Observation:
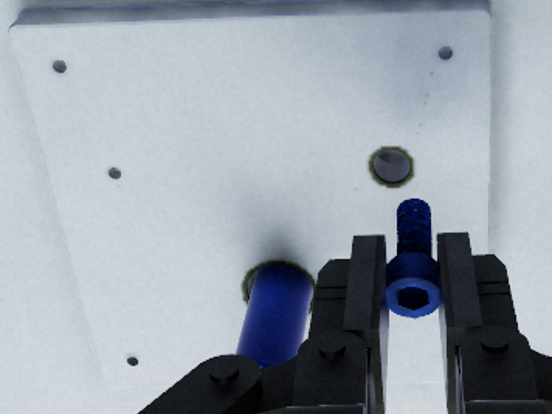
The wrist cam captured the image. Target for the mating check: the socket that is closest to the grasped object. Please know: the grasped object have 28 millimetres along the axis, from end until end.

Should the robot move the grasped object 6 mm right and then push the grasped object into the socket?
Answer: Not yet. That move goes the wrong way. Tilt the grasped object's tail end 10° closer to the camera, pivoting on its leading end. Move the grasped object 6 mm left. Then slide it straight in.
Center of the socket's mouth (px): (391, 167)
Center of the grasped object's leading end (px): (413, 209)
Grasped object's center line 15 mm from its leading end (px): (413, 254)
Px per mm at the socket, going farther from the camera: 3.6
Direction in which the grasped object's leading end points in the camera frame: [0.03, -0.70, 0.71]
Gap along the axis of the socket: 20 mm
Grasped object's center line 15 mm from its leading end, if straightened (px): (412, 245)
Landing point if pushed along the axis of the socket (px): (414, 166)
